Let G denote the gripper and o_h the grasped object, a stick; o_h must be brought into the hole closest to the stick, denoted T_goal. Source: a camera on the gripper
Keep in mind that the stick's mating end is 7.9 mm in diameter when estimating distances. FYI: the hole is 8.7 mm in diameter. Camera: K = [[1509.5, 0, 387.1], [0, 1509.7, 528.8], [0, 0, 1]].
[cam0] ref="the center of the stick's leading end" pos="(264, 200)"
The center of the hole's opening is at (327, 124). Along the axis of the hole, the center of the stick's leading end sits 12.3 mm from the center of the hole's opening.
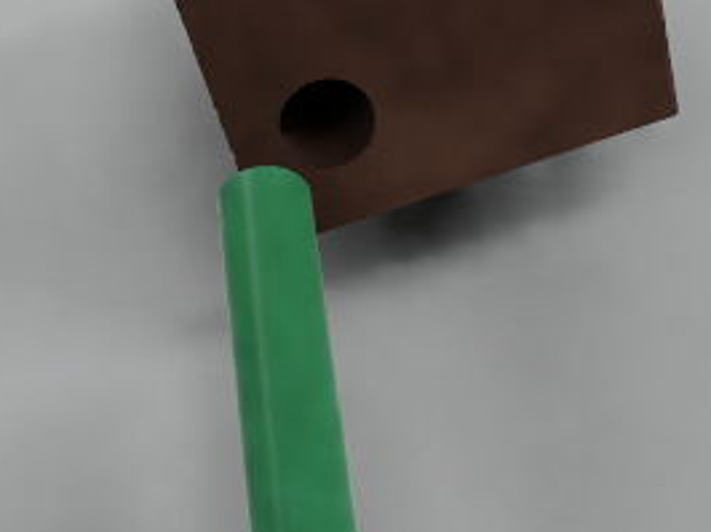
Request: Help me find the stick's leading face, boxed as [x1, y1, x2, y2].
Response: [217, 166, 310, 232]
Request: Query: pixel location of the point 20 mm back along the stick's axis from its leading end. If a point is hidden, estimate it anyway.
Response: (287, 392)
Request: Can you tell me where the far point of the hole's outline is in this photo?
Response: (337, 167)
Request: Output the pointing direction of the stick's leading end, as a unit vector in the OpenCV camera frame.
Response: [-0.13, -0.85, 0.51]
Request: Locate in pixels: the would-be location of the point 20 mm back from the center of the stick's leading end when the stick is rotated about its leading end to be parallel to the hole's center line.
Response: (292, 329)
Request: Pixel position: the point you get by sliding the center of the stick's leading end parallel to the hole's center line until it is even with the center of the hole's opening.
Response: (250, 134)
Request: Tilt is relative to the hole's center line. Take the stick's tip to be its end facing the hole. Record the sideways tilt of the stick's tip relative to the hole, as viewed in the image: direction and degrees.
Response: Right, 5°
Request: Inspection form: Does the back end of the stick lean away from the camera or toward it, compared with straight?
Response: The back end leans 18° away from the camera.
